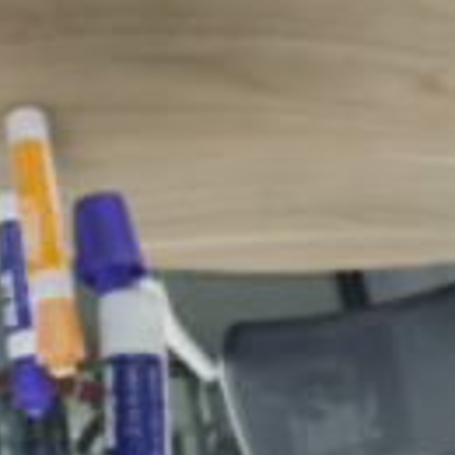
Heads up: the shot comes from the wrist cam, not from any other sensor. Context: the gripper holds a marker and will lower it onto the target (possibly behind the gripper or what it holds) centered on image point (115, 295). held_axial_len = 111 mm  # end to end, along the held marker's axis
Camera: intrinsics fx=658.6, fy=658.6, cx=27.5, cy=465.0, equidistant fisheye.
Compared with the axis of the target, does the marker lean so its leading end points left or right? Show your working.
Leading end at x=131, y=300
30 mm back along its center line: x=135, y=408
If it were straight, that would be at x=149, y=407
The difference has a component of 13.9 px left
At about 3.82 px/mm, that's 13.9 / 3.82 = 3.6 mm
Its rear end leans asin(3.6 / 30) = 7° that way, so its leading end points right
Answer: right
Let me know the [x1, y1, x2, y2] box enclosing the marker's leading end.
[99, 288, 162, 311]
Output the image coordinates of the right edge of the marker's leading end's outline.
x=162, y=299
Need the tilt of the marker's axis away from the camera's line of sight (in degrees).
68
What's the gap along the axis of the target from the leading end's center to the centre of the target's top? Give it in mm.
2.2 mm
